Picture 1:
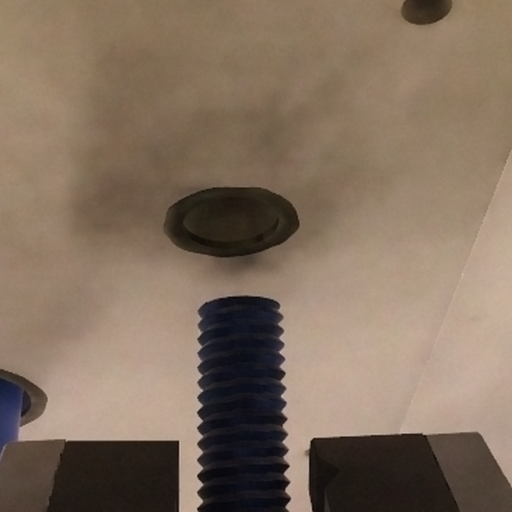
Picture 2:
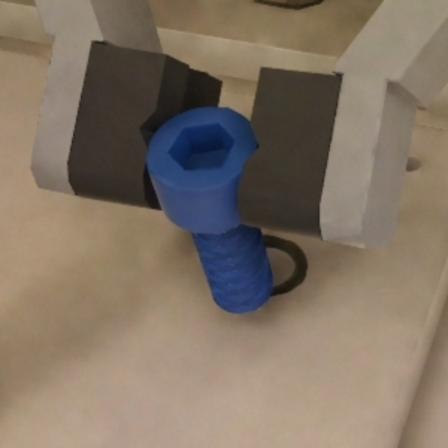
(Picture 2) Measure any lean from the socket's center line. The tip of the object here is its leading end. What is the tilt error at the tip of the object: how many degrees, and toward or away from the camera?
10° away from the camera
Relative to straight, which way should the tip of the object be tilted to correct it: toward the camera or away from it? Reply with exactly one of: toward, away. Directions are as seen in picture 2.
toward
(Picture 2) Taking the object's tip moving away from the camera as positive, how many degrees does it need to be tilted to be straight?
-10°
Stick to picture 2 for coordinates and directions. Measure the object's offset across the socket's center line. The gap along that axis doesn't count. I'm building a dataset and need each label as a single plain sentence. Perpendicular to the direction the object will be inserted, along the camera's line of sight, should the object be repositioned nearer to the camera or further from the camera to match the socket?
It should be repositioned further from the camera.
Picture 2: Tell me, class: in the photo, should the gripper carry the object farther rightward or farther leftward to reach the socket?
It should carry it farther rightward.
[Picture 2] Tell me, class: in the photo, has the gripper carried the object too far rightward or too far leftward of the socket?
It has carried it too far leftward.
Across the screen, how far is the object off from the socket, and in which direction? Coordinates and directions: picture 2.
2.9 mm to the left
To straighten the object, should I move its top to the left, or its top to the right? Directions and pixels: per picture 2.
Top to the right
